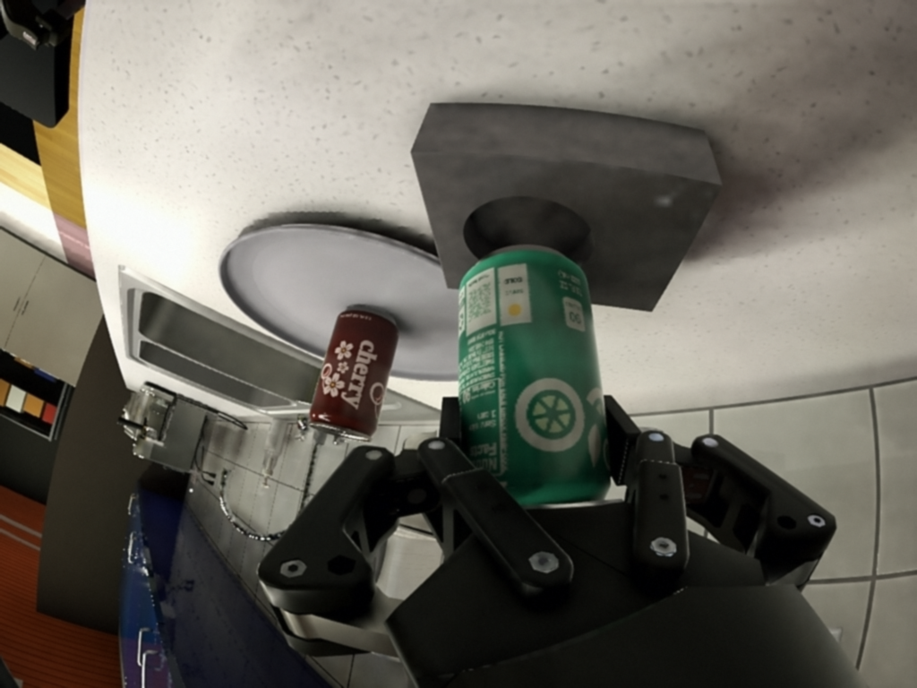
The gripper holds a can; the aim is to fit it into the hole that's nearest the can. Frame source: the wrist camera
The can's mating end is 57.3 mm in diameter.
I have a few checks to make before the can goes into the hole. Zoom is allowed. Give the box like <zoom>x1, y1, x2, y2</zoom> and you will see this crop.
<zoom>230, 130, 730, 630</zoom>
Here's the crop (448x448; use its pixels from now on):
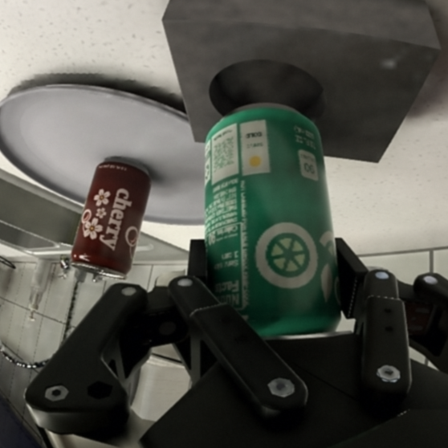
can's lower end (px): (261, 129)
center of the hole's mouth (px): (267, 100)
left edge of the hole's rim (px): (209, 93)
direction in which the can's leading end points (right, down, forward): [0.01, -0.91, 0.41]
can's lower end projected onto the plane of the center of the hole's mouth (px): (263, 115)
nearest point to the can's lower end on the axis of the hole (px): (265, 115)
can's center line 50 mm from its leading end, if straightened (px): (249, 222)
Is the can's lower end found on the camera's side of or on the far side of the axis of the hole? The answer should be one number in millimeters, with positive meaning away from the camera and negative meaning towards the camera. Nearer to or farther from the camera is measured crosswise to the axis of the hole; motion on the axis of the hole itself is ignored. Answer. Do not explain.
13.1
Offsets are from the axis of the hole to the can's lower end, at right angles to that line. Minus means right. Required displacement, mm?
-0.9 mm
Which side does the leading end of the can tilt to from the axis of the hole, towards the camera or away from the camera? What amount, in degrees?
away, 1°
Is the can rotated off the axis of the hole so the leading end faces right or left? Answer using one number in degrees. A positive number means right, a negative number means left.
-10
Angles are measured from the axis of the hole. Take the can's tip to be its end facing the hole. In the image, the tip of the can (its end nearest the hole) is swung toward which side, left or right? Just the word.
left
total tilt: 10°
